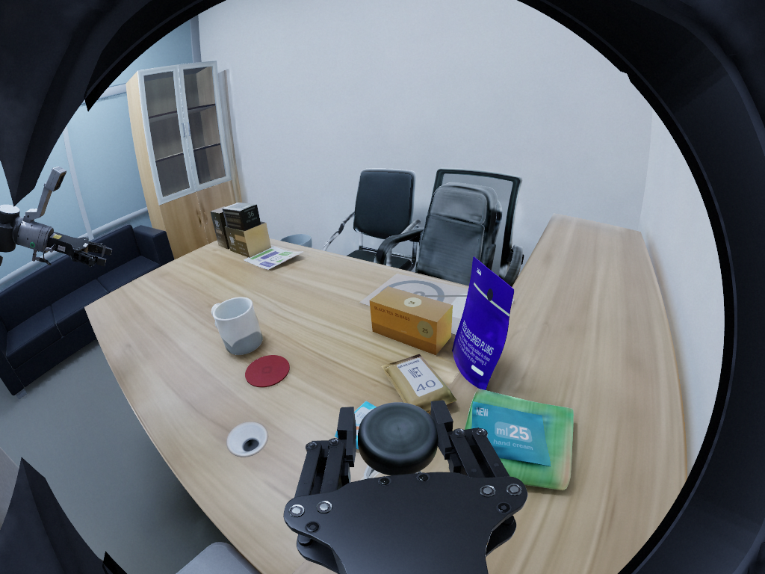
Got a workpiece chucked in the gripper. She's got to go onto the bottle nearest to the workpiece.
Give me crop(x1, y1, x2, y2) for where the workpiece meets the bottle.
crop(300, 350, 510, 560)
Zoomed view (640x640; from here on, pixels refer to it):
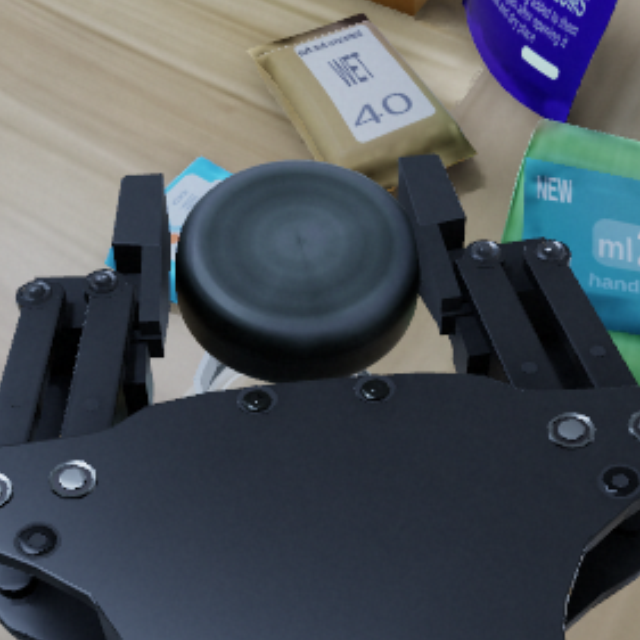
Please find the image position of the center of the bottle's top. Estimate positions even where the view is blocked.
[274, 381]
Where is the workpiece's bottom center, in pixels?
[297, 285]
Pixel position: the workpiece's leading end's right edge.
[416, 277]
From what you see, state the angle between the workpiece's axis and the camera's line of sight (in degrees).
35°
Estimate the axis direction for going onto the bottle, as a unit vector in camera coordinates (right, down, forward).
[0.07, 0.87, 0.49]
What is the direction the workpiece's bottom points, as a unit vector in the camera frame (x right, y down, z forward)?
[-0.01, 0.88, 0.48]
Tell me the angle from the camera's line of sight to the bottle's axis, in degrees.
29°
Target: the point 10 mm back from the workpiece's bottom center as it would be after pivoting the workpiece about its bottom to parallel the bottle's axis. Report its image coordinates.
[295, 252]
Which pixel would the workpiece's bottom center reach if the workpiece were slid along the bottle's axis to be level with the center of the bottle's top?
[305, 425]
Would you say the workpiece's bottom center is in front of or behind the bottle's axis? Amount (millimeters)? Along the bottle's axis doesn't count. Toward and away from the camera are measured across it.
in front, 11.8 mm
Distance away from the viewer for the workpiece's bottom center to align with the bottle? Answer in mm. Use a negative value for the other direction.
+11.8
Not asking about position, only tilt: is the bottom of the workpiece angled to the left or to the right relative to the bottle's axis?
left
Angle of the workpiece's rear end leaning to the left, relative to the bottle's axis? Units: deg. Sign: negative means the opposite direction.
-4
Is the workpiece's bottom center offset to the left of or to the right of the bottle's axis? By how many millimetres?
right, 5.8 mm
